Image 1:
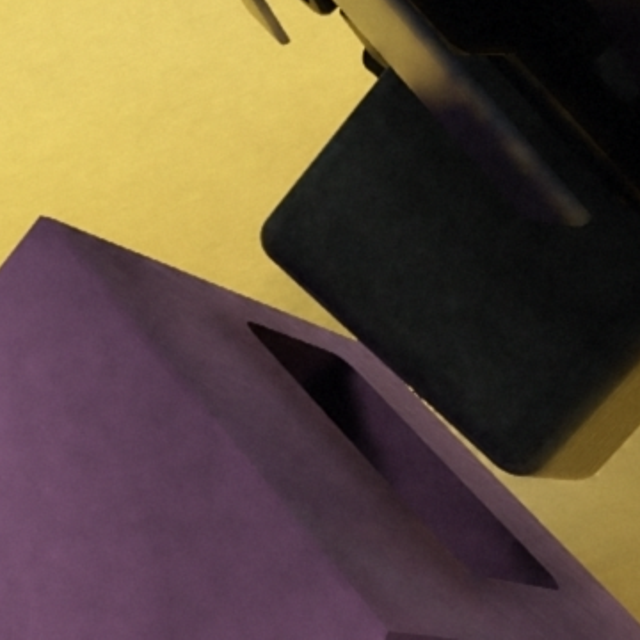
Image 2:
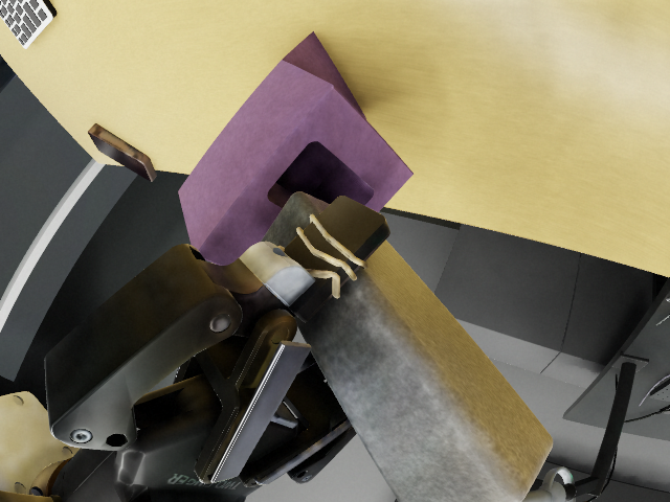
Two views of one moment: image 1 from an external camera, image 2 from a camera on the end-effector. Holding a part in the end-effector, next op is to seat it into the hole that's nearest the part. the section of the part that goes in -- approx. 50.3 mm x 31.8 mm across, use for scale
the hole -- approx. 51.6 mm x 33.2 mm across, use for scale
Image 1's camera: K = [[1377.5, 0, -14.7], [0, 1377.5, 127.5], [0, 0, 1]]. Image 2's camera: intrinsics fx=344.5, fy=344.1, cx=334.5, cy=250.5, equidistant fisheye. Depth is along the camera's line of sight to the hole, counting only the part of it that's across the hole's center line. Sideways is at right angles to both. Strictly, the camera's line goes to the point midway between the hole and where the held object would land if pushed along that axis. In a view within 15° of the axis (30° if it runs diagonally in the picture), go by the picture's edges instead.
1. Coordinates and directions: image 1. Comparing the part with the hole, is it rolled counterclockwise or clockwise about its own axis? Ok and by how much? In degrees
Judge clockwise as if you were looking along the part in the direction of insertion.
counterclockwise, 8°
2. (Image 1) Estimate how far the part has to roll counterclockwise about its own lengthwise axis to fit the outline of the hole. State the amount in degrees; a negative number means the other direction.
-8
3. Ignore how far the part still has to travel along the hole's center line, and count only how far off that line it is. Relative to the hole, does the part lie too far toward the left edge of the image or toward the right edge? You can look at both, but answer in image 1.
It lies too far toward the left edge.
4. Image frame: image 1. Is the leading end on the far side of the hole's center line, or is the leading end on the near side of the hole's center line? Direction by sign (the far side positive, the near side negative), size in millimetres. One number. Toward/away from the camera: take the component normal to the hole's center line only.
-12.9
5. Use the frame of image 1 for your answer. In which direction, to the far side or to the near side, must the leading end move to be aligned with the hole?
far side
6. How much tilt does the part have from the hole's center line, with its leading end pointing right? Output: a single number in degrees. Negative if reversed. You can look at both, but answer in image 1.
1
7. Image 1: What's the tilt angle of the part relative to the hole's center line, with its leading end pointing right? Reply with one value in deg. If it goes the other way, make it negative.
1
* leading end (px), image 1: [407, 363]
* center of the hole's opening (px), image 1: [397, 449]
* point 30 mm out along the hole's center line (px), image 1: [532, 300]
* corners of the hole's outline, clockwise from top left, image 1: [237, 315], [343, 356], [568, 592], [469, 573]
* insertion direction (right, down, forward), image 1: [-0.58, 0.78, 0.23]
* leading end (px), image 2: [316, 232]
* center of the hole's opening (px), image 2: [325, 194]
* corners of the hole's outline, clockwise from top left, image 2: [313, 137], [377, 192], [334, 238], [263, 197]
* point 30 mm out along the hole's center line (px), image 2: [358, 231]
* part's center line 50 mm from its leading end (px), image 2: [374, 315]
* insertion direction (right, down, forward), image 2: [-0.47, -0.62, 0.63]
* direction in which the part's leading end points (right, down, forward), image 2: [-0.45, -0.62, 0.64]
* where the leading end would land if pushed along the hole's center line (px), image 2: [304, 216]
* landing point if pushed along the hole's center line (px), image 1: [346, 431]
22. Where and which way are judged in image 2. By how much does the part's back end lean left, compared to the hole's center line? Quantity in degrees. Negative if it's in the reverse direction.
1
